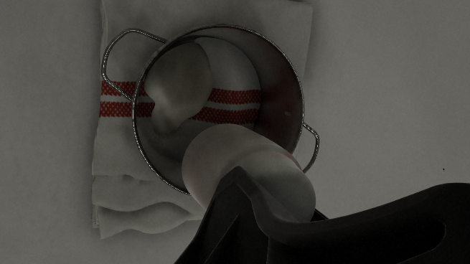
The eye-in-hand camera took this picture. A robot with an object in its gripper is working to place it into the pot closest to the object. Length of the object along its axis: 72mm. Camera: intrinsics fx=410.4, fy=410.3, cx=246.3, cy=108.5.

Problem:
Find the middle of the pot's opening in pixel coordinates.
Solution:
(223, 114)
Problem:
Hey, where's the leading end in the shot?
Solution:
(225, 166)
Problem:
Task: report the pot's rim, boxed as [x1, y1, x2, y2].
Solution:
[136, 27, 300, 196]
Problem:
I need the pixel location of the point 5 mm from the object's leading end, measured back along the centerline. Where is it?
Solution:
(227, 169)
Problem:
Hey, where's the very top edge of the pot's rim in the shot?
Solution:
(222, 27)
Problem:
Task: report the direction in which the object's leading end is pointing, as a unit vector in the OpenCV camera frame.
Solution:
[-0.28, -0.15, 0.95]
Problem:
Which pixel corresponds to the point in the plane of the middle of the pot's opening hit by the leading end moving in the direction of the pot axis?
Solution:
(220, 160)
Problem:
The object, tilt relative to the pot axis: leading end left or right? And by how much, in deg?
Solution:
1° right
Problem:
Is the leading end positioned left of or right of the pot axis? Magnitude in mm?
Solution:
1.8 mm left
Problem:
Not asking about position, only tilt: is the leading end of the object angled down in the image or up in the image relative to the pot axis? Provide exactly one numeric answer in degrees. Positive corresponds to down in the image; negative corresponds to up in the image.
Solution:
-2
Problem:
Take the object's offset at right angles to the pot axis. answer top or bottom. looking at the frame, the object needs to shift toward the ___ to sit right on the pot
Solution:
top
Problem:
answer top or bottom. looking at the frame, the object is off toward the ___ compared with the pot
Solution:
bottom
